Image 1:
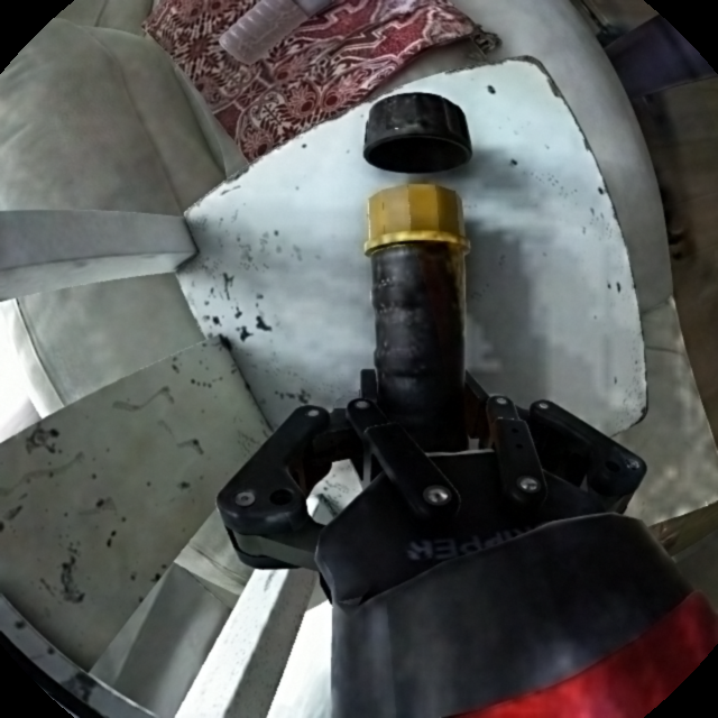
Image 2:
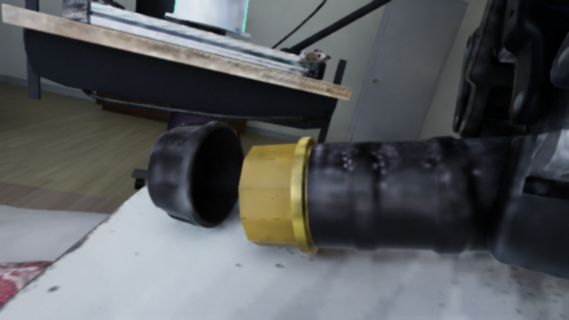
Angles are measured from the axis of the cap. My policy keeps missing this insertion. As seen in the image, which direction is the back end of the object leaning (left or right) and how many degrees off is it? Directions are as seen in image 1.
Right, 2.5 degrees
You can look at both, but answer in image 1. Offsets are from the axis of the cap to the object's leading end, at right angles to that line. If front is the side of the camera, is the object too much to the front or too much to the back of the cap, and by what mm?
Too much to the back, 5.9 mm.
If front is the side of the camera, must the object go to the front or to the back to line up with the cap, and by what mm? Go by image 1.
To the front, 5.9 mm.
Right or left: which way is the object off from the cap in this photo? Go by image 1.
It's off to the left.
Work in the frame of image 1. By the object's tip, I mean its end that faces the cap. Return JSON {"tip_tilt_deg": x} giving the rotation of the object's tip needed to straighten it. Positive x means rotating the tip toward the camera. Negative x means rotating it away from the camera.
{"tip_tilt_deg": 7.0}
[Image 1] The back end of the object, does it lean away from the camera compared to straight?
No
